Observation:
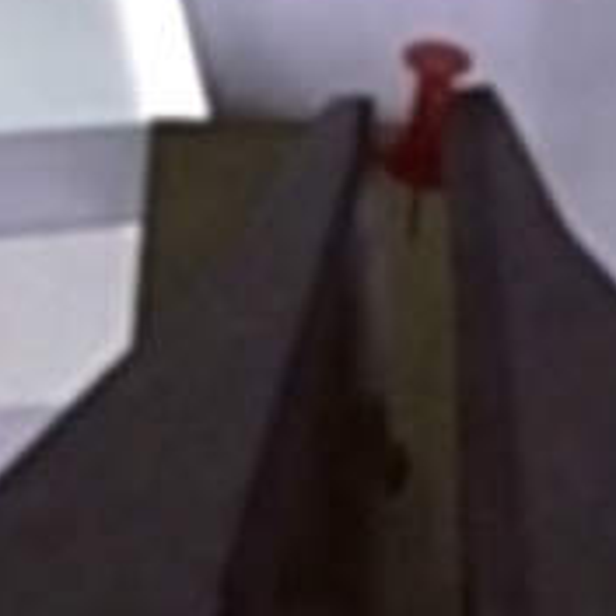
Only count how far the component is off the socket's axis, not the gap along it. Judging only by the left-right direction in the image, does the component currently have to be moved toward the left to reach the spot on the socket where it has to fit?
Yes

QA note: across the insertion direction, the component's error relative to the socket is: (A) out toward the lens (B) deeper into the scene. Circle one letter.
B

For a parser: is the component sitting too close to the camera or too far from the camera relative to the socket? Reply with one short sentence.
It is too far from the camera.

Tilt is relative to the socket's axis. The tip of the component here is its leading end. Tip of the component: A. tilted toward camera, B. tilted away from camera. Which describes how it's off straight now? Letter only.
A

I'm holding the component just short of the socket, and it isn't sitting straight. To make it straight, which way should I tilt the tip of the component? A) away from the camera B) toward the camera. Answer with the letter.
A

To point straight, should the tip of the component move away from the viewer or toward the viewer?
away
